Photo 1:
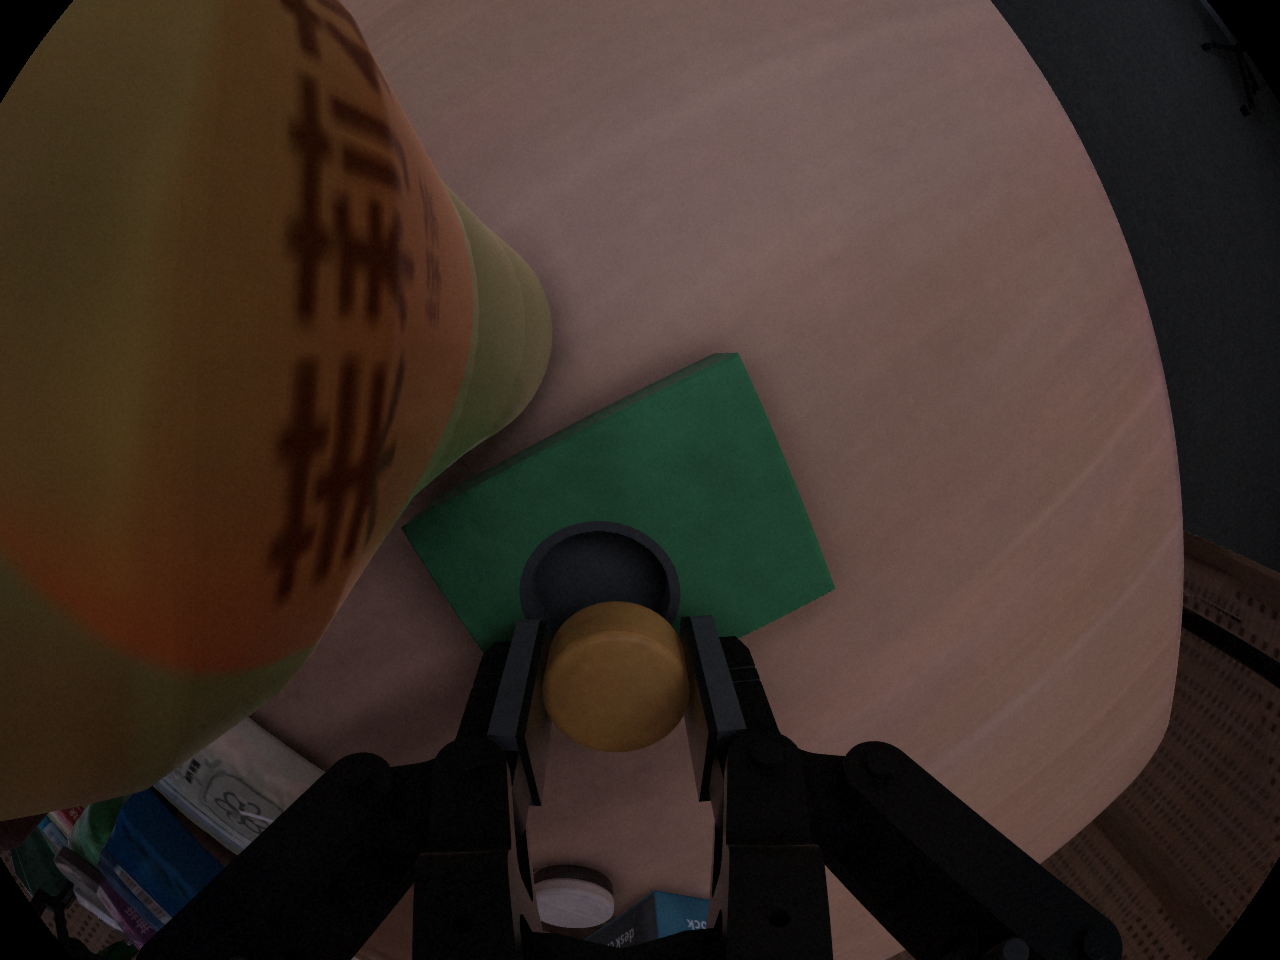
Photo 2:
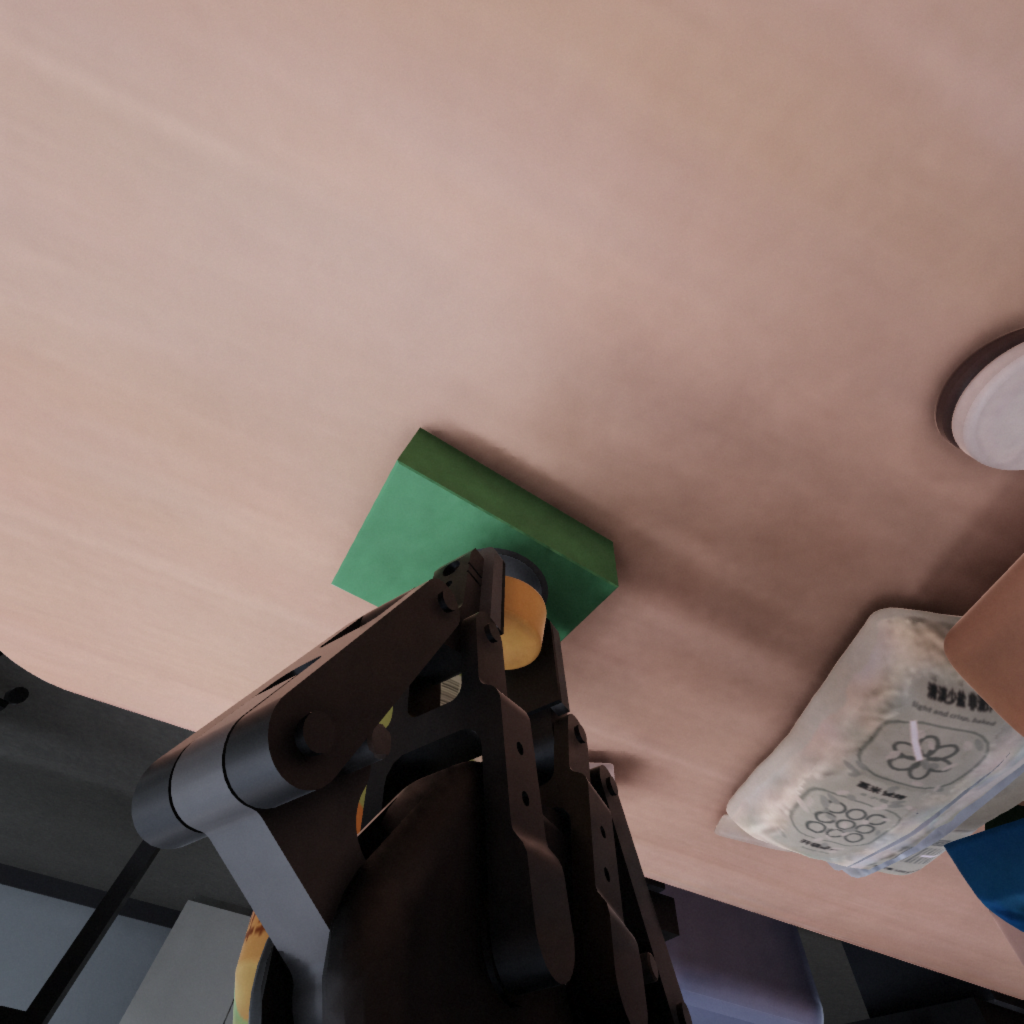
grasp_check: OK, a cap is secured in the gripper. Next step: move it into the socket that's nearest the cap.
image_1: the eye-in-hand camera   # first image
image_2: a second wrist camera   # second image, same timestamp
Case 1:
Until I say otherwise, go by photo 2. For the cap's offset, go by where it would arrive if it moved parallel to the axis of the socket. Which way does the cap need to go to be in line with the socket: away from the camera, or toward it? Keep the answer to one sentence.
It needs to go away from the camera.
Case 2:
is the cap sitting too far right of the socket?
yes
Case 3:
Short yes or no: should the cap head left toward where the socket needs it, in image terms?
Yes
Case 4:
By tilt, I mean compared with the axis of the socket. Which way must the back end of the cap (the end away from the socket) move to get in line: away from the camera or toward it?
Toward it
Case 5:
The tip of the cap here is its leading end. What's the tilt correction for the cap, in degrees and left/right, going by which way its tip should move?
3° left
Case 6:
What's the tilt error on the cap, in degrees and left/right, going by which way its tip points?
3° right
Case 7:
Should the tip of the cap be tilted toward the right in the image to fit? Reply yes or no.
no
